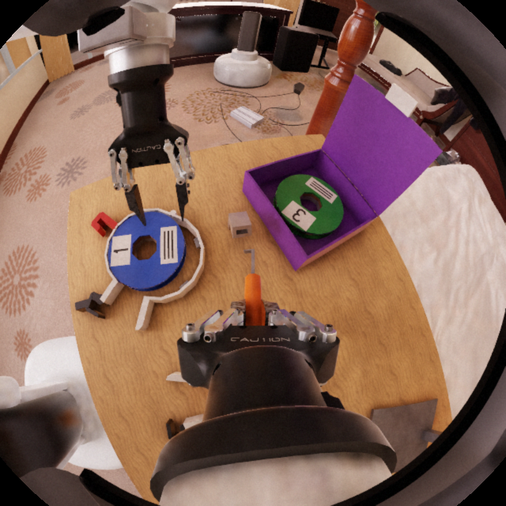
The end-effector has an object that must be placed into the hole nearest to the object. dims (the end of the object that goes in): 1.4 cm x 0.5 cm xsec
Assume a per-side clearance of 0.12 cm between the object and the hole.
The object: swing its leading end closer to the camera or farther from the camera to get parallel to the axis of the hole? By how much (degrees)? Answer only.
Closer, 4 deg
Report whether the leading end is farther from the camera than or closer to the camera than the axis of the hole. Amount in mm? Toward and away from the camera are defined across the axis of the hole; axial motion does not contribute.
Farther, 5.4 mm
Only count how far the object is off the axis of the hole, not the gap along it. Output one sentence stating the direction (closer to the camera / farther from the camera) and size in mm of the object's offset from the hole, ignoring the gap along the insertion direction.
The object is 5.4 mm farther from the camera.
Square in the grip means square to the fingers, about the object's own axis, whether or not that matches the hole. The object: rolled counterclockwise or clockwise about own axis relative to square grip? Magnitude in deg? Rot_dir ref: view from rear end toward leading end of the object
Hard to tell from this view: somewhere between 0 deg and 29 deg counterclockwise. A closer look or another angle would help.
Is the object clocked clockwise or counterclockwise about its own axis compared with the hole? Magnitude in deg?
Can't tell exactly from this view: somewhere between 16 deg clockwise and 14 deg counterclockwise. A closer look or another angle would help.
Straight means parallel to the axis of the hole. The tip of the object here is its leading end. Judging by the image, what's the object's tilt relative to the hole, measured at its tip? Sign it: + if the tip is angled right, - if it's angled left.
12°
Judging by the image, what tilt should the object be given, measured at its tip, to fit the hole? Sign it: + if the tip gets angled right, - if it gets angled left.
-12°
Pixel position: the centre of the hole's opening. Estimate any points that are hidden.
(242, 231)
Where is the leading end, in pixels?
(249, 250)
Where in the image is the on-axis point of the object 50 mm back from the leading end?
(248, 279)
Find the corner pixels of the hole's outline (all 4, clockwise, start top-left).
(236, 230), (247, 228), (247, 233), (236, 234)
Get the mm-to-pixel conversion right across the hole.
0.7
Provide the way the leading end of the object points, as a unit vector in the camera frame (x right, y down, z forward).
[0.00, -0.65, 0.76]
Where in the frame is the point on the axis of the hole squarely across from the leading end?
(247, 247)
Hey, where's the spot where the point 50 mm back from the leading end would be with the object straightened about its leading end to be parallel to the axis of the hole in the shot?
(258, 278)
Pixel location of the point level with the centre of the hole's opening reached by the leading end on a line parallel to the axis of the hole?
(243, 234)
